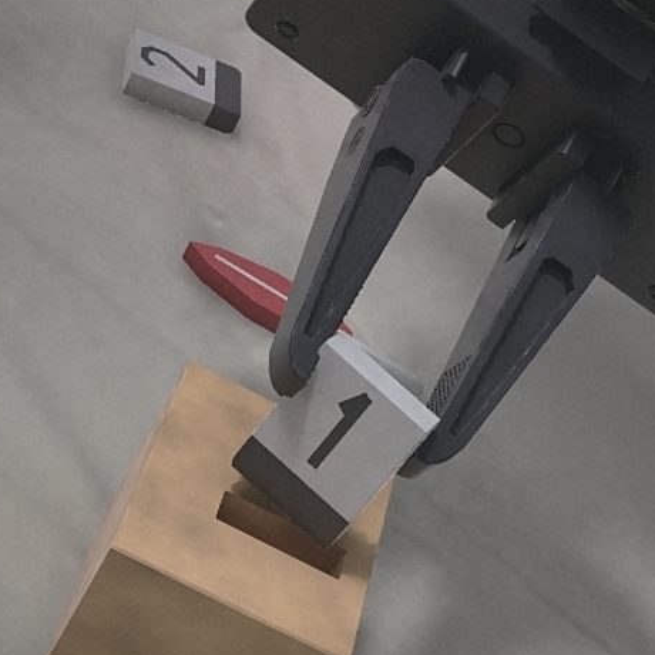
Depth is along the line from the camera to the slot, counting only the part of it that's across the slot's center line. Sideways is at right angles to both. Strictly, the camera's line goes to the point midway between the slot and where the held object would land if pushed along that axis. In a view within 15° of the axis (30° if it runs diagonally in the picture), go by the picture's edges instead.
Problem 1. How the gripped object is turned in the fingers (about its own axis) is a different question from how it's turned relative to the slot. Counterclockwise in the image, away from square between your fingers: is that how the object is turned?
No
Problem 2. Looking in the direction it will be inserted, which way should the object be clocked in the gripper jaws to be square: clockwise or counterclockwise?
Counterclockwise
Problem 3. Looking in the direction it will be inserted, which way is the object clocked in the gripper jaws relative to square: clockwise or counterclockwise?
Clockwise
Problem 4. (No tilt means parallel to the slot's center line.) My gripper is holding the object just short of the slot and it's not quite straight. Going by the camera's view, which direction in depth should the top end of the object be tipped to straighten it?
Toward the camera
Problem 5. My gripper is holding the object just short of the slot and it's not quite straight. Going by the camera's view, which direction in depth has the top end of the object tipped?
Away from the camera
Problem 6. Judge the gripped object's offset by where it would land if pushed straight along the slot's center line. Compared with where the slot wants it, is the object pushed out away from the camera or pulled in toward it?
Pushed out
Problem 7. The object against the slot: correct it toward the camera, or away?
toward the camera
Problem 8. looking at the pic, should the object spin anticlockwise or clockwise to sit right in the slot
anticlockwise
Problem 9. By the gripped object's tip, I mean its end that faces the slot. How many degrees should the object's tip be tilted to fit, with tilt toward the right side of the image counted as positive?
6°
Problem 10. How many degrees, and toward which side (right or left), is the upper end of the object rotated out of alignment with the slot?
6° to the right
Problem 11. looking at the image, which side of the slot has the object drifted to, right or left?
left
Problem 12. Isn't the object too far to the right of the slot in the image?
No
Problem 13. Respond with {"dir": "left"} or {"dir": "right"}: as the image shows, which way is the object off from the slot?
{"dir": "left"}
